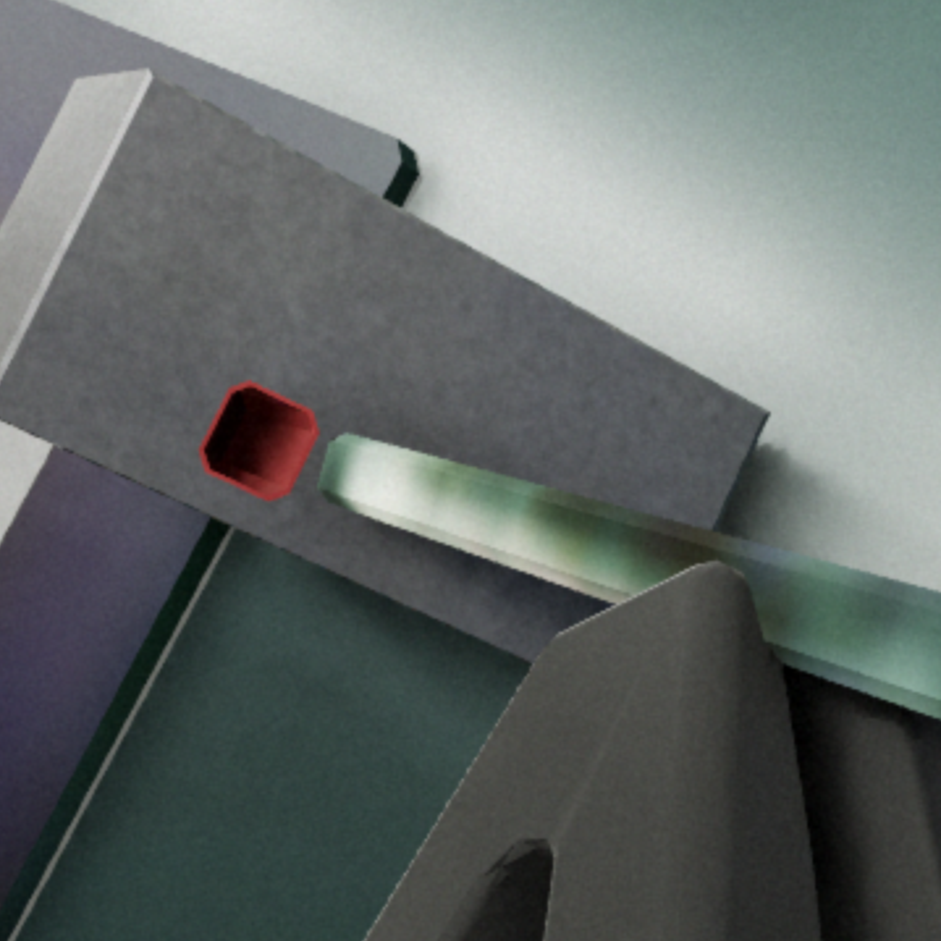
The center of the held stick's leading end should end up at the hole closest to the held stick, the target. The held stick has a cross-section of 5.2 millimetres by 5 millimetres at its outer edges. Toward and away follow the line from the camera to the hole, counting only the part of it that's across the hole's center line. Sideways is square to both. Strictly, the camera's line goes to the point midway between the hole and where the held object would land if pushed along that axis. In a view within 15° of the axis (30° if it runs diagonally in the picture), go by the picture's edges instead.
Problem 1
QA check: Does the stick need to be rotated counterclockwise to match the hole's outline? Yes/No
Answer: No
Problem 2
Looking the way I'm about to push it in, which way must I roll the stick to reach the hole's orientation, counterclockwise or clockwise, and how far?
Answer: Clockwise, 11°.
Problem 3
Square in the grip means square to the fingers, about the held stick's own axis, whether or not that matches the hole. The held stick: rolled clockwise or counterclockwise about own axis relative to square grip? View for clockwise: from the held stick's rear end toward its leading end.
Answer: Counterclockwise
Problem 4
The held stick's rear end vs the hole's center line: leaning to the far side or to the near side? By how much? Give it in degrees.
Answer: 0 deg
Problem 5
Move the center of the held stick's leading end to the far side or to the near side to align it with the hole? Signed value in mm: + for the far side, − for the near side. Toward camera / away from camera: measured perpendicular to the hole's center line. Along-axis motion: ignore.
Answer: -5
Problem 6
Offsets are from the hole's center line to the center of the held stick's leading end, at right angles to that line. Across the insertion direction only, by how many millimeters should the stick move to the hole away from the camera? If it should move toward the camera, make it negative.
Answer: -5 mm
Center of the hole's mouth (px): x=259, y=441
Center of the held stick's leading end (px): x=357, y=472
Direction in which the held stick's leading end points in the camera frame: [-0.46, -0.09, 0.88]
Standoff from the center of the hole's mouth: 8 mm
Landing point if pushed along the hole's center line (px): x=322, y=459
